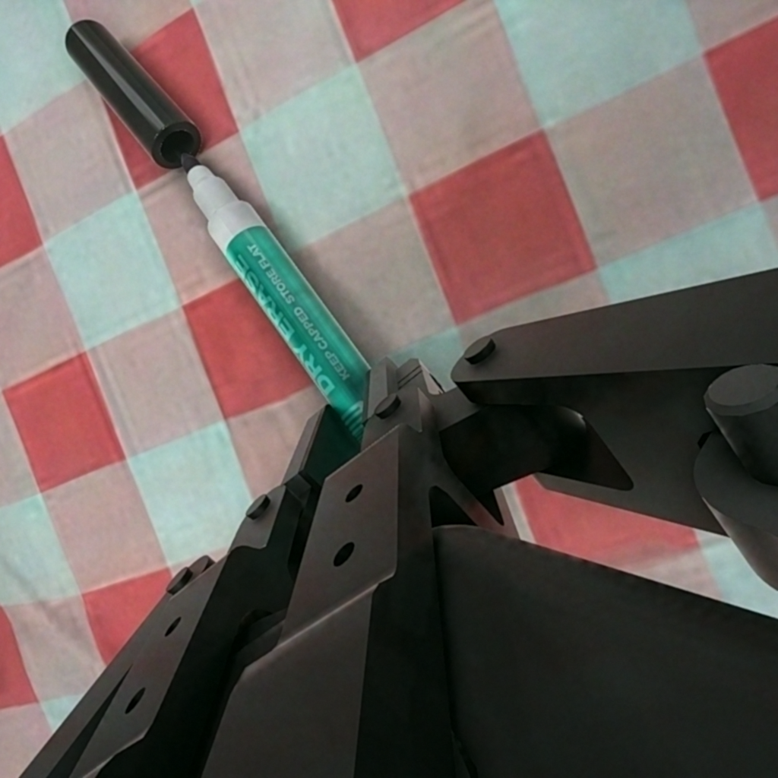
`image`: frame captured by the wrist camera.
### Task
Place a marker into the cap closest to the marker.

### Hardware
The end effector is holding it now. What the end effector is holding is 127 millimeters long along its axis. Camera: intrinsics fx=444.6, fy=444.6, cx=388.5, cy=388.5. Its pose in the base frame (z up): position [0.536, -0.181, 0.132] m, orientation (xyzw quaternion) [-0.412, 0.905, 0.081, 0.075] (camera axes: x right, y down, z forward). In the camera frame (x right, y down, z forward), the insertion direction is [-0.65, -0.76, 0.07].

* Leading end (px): (183, 154)
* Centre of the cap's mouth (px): (177, 146)
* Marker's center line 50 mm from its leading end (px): (274, 280)
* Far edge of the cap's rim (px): (186, 157)
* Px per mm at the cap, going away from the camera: 2.6
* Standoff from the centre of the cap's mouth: 1.7 mm
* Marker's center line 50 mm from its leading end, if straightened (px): (288, 276)
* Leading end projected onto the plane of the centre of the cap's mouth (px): (180, 150)

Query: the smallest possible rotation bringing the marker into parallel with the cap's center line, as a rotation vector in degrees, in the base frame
[0, -5, 3]

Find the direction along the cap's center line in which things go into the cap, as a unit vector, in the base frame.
[1.00, 0.00, 0.00]

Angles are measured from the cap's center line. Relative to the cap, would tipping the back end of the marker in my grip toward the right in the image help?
Yes

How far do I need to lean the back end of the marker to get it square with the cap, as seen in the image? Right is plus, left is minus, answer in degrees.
4°

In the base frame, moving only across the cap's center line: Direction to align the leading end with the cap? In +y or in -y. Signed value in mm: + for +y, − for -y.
-0.6

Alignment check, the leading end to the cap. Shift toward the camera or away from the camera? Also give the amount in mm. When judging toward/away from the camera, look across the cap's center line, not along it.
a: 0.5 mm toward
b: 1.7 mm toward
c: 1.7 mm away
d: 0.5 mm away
b

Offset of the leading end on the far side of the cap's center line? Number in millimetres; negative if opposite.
1.7

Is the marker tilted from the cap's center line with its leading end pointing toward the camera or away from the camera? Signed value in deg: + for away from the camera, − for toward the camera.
4

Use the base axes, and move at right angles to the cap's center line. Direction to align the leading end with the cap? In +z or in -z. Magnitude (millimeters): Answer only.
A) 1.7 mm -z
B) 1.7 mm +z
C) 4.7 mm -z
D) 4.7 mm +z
B
